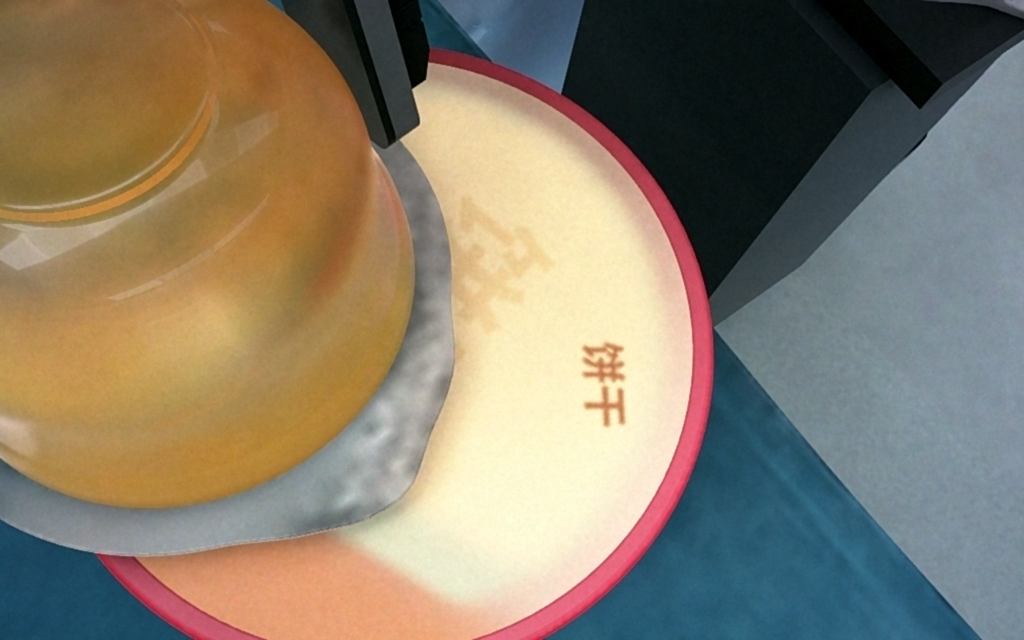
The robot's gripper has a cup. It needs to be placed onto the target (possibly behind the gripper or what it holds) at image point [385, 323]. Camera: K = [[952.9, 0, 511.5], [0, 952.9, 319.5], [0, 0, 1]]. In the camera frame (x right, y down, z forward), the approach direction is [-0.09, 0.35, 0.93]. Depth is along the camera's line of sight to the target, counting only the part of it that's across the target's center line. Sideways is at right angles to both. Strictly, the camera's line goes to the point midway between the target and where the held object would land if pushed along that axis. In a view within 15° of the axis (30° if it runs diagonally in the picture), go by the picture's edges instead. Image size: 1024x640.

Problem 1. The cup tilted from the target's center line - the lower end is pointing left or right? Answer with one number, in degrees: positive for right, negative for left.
+1
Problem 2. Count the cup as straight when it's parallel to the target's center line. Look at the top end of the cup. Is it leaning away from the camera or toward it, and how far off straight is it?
Away from the camera, 4 degrees
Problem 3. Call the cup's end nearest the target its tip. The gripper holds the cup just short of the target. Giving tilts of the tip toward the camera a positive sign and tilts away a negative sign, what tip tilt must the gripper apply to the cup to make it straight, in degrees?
-4°
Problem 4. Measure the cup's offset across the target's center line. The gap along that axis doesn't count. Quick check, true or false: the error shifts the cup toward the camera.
False
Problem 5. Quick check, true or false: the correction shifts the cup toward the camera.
True
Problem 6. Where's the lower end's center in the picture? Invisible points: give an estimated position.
(202, 298)
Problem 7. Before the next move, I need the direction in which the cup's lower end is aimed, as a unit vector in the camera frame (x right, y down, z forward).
[-0.05, 0.39, 0.92]
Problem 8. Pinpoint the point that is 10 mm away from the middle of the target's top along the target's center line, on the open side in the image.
(383, 302)
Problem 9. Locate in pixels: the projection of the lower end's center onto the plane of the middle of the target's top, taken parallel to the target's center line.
(208, 310)
